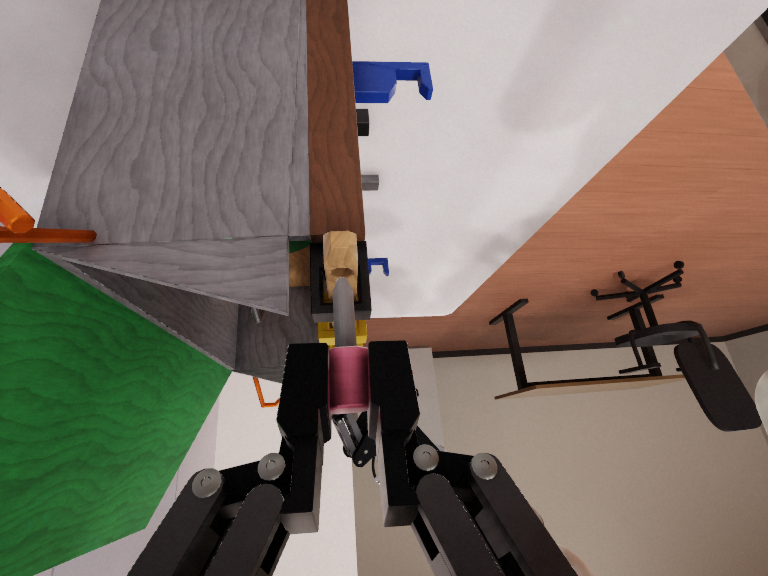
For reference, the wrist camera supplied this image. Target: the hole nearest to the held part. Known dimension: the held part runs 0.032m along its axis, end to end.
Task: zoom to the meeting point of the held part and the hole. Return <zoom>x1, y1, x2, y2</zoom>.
<zoom>230, 190, 450, 410</zoom>
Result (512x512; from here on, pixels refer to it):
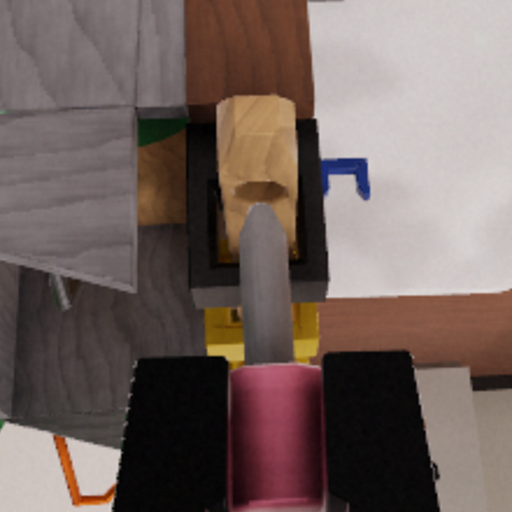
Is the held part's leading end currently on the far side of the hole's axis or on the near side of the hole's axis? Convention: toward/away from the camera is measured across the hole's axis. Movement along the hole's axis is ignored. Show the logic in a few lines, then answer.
Leading end at [260, 205], hole at [259, 193]
Gap along the axis ≈ 5.4 mm
Pushed straight in, it lands at [258, 160]
Its miss has a component of 32.6 px to the near side
Scale that way ≈ 3.71 px/mm
Offset = 32.6 / 3.71 = 8.8 mm
So: near side
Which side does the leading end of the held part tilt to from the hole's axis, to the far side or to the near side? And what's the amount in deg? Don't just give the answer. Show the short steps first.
If it were straight, the held part would be seen about 67° from end-on
It's seen about 66° from end-on
Its rear end leans 67 - 66 = 1° to the near side, so its leading end points to the far side
So: far side, 1°
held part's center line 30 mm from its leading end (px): [277, 492]
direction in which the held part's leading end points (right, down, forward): [-0.09, -0.92, 0.38]
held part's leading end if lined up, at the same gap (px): [261, 234]
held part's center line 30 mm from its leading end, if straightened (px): [274, 493]
